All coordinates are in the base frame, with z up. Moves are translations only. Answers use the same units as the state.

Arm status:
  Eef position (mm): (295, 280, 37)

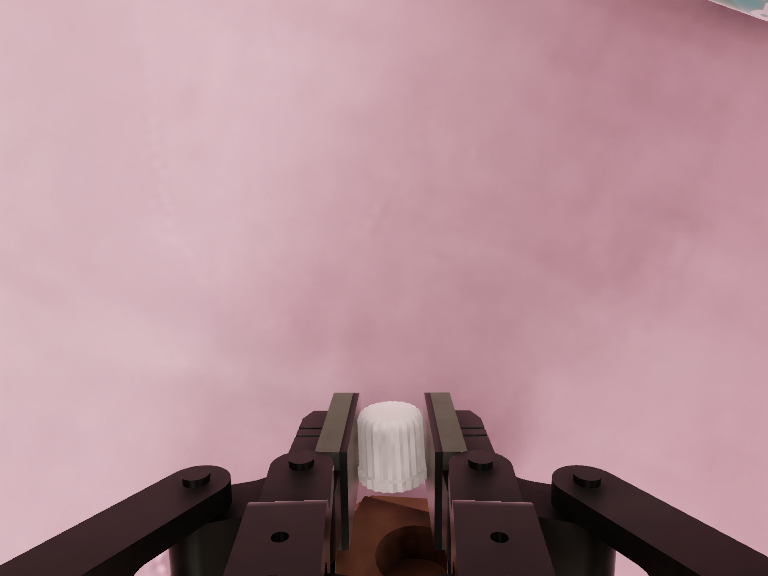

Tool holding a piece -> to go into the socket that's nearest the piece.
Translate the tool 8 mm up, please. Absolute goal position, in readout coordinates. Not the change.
(295, 280, 45)
